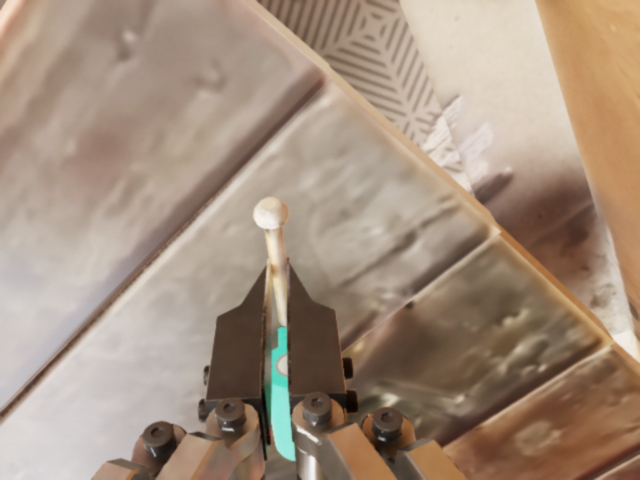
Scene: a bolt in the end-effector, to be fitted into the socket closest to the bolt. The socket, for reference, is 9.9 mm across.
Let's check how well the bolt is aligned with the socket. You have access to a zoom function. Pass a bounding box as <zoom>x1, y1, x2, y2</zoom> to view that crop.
<zoom>180, 210, 390, 420</zoom>
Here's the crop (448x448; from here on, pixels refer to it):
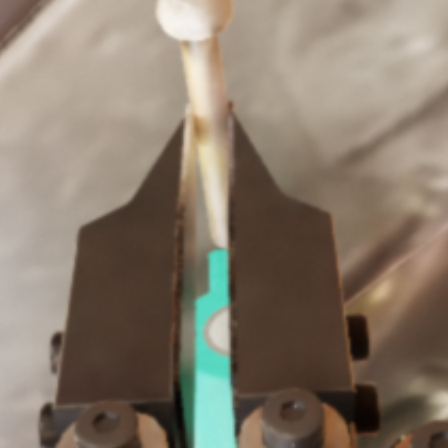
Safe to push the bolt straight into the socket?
No. Tilt the bolt's back end 15° away from the viewer, pivoting on its leading end. Then push it straight in.
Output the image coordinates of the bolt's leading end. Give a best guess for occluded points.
[227, 236]
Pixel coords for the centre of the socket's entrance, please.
[239, 329]
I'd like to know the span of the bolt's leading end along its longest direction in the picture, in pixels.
32
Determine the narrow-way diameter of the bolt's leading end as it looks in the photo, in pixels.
26
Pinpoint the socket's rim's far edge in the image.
[236, 308]
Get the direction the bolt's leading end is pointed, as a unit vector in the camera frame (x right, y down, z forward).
[0.04, 0.66, 0.75]
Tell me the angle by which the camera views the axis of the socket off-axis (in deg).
45
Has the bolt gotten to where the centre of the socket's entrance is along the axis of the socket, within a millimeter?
no
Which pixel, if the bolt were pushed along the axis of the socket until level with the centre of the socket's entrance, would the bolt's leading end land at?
[240, 329]
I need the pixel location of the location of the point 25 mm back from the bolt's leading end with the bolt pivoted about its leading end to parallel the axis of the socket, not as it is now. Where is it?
[209, 105]
